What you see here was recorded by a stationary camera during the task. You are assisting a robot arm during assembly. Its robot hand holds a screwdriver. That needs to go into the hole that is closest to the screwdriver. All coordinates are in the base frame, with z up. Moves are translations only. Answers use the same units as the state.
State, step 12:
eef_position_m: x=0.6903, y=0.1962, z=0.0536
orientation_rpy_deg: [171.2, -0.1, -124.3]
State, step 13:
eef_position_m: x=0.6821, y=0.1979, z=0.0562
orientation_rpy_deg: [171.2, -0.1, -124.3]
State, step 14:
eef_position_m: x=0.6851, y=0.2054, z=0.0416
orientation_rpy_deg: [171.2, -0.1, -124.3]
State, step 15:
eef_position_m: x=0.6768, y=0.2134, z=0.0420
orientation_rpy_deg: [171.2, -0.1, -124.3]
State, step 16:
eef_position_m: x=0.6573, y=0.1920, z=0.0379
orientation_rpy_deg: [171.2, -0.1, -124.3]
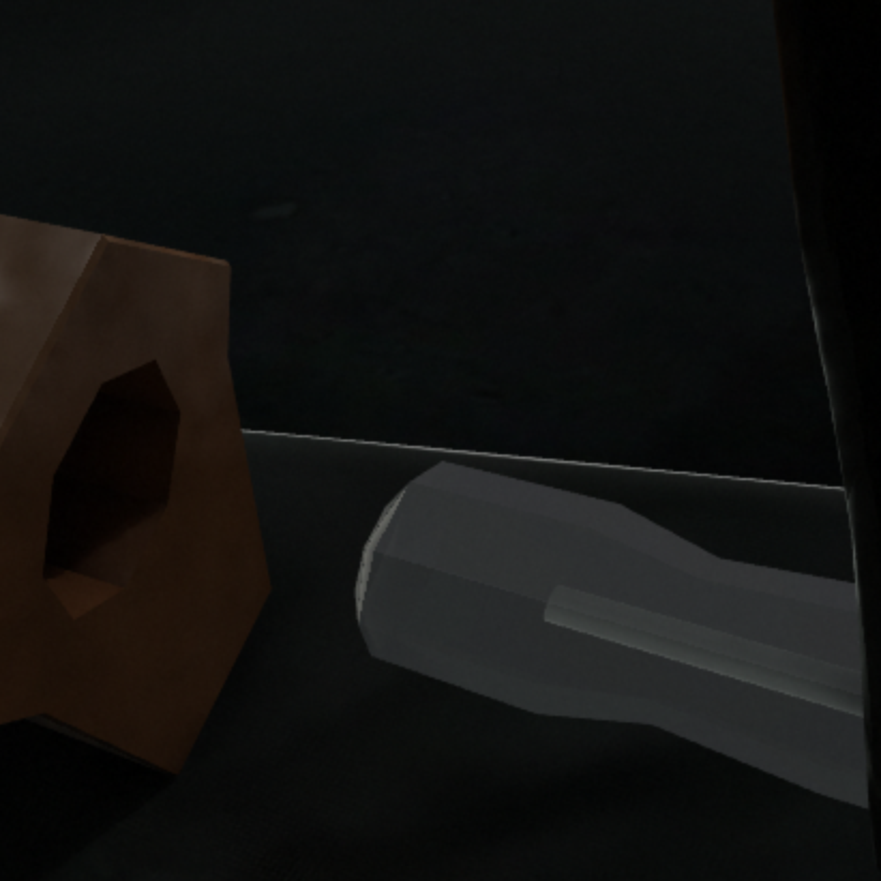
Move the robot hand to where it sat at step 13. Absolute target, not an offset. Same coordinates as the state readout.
x=0.6821, y=0.1979, z=0.0562
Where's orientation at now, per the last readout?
[171.2, -0.1, -124.3]
